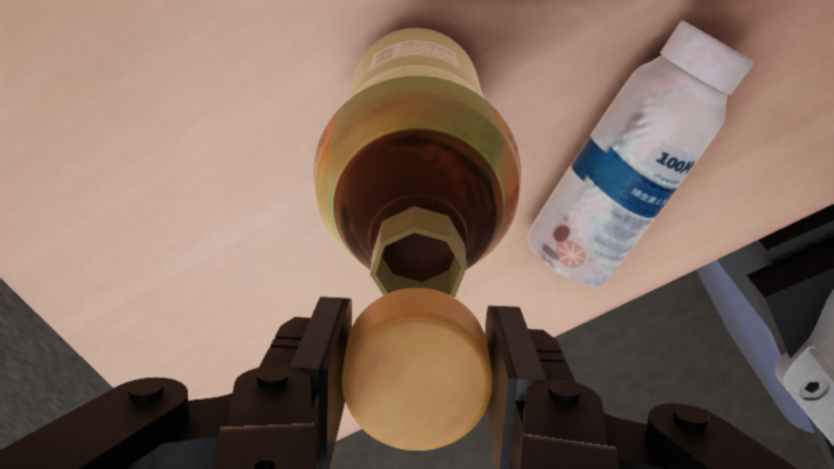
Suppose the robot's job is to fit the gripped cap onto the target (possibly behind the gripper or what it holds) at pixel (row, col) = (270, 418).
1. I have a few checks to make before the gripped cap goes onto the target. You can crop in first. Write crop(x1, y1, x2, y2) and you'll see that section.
crop(270, 129, 610, 469)
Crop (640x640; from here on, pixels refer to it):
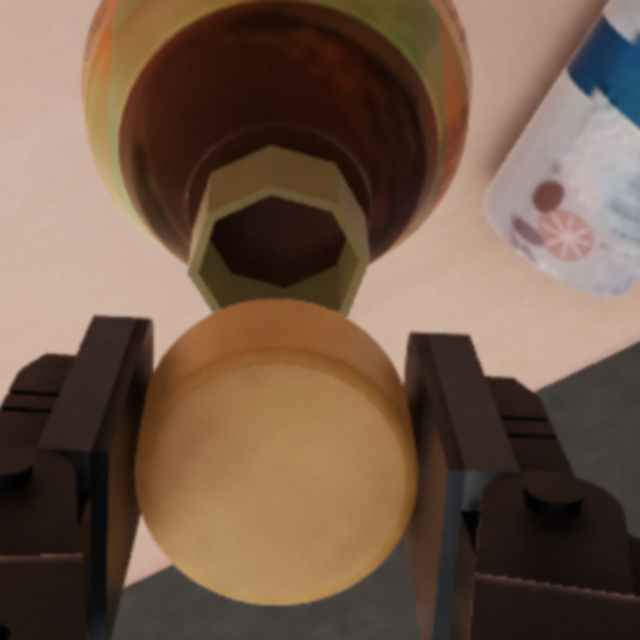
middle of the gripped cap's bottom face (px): (275, 419)
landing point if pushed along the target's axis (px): (276, 267)
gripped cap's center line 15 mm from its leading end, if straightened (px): (275, 504)
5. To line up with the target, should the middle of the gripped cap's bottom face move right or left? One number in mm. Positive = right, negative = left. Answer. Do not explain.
0.3
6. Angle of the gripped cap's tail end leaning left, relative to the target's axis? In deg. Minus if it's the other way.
0
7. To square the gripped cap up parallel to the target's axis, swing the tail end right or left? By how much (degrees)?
0°
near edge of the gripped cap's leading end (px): (276, 294)
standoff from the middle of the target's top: 35.3 mm
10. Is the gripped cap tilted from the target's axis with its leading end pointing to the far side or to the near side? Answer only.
far side
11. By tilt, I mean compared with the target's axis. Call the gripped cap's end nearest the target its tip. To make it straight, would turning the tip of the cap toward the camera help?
Yes
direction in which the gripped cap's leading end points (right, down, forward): [0.01, -0.27, 0.96]
